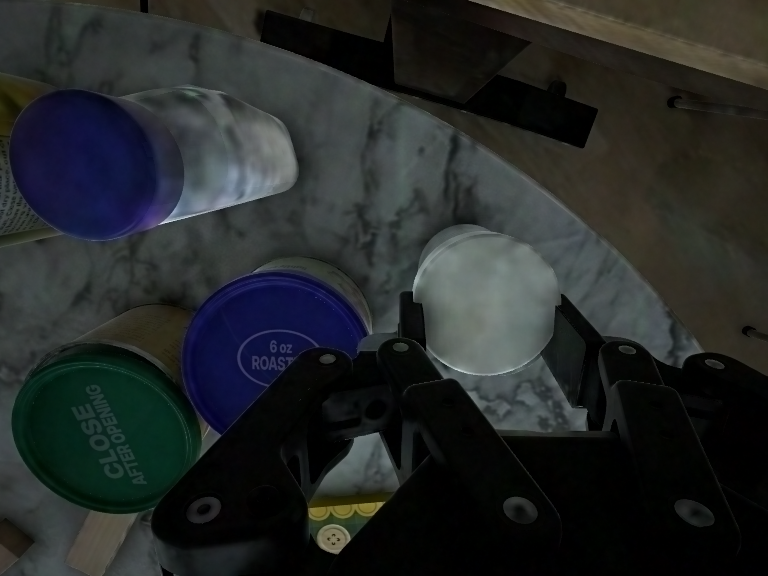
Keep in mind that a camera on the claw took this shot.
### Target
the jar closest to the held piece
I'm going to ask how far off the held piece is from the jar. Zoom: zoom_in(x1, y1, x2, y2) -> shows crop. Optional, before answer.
zoom_in(380, 90, 690, 400)
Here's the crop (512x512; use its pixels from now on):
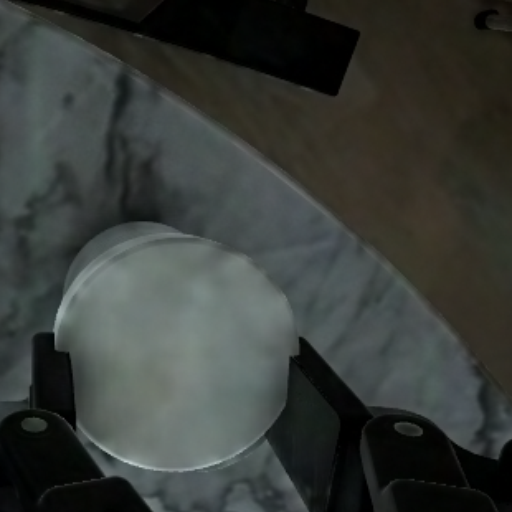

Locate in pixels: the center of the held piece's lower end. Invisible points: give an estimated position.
[165, 344]

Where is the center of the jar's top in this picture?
[196, 388]

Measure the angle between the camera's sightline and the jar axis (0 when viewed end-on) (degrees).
23

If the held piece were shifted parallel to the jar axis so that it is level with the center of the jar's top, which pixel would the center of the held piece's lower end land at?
[159, 335]

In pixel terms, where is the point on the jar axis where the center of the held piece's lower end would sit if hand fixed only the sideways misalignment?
[203, 398]

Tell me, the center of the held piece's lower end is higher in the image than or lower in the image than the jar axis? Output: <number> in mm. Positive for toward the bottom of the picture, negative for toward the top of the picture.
-12.0

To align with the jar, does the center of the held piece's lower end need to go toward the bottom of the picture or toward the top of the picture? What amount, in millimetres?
12.0 mm down

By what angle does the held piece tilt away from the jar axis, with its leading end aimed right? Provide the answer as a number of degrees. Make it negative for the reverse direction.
0

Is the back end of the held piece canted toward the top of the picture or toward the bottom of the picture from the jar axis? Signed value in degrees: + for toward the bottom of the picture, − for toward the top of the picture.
-5

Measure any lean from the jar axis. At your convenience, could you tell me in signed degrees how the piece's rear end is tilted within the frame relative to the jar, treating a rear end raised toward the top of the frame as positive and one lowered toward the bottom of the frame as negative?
+5°
